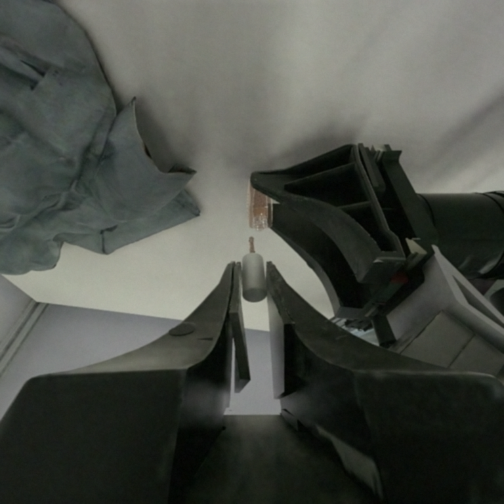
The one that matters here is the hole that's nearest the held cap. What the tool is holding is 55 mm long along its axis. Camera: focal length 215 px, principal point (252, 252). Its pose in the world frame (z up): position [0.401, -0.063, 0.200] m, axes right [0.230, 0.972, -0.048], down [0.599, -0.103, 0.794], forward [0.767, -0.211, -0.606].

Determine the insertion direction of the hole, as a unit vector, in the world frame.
[0.00, 0.00, -1.00]
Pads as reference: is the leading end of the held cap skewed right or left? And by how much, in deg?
1° left
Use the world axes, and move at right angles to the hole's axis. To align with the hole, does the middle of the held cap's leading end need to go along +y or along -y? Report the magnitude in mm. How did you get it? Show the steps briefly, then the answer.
Move right ≈ 6.2 mm, along [0.25, 0.97, 0.00]
Move farther from the camera ≈ -4.6 mm, along [0.97, -0.25, 0.00]
y: 6.2 × 0.97 + -4.6 × -0.25 = 7.2 mm
=> 7.2 mm +y
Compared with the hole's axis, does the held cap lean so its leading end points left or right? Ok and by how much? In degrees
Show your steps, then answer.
Leading end at (251, 237)
50 mm back along its center line: (254, 290)
If it were straight, that would be at (247, 297)
The difference has a component of 6.6 px right
At about 1.63 px/mm, that's 6.6 / 1.63 = 4.0 mm
Its tail end leans asin(4.0 / 50) = 5° that way, so its leading end points left
=> 5° left
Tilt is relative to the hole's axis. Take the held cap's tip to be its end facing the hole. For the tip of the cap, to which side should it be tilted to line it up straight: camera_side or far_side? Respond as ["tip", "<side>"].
["tip", "camera_side"]
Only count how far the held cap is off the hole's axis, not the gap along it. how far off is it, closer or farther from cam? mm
farther, 4.6 mm
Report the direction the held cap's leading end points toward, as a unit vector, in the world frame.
[0.15, -0.12, -0.98]
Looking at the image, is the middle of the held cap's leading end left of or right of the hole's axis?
left
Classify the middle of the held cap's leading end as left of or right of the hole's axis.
left
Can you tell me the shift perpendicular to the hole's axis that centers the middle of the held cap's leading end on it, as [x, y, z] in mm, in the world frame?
[-2.8, 7.2, 0.0]
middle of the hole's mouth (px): (259, 228)
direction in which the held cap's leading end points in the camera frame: [-0.04, -0.68, 0.74]
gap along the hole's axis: 6.4 mm
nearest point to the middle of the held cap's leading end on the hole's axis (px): (259, 234)
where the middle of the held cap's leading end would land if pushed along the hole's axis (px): (251, 231)
